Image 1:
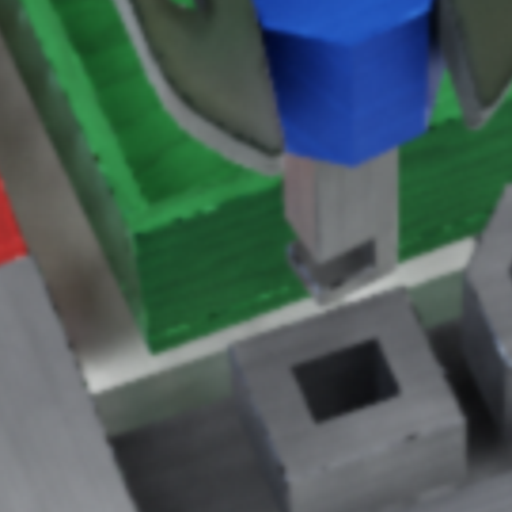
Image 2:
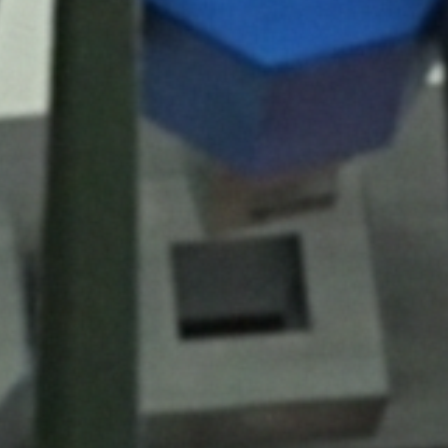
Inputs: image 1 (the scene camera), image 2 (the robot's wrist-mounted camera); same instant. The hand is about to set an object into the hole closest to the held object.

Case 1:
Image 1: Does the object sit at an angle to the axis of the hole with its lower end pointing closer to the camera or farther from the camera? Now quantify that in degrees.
closer, 1°

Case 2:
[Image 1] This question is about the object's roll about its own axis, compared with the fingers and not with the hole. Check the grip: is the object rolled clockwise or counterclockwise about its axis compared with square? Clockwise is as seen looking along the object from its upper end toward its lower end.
counterclockwise

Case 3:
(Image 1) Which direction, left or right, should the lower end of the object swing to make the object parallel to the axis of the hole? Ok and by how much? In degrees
right, 1°

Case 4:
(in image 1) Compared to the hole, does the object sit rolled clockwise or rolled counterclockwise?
counterclockwise

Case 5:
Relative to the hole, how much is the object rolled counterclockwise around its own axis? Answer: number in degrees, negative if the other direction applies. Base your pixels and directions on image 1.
9

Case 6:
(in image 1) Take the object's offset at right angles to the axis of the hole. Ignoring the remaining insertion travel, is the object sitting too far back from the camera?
No.
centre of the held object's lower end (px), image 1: [342, 266]
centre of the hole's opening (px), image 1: [346, 380]
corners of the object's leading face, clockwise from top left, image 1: [285, 260], [364, 222], [399, 271], [319, 311]
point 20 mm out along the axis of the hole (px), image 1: [341, 264]
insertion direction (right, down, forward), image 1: [-0.04, 0.47, 0.88]
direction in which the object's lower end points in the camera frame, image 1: [-0.05, 0.48, 0.87]
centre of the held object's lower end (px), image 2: [257, 176]
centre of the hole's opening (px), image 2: [239, 286]
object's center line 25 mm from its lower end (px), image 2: [275, 24]
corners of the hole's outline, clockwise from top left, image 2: [167, 242], [301, 231], [313, 332], [177, 343]
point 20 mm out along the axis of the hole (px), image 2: [254, 192]
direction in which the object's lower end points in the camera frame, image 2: [0.05, 0.38, 0.93]
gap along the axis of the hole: 0.0208 m
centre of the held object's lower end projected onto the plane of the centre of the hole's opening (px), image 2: [241, 276]
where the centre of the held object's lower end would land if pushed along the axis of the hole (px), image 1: [347, 387]

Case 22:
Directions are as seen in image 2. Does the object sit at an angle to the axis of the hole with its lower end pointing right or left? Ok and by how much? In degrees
right, 1°

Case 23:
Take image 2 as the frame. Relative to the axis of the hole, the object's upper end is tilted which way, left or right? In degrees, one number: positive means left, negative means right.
1
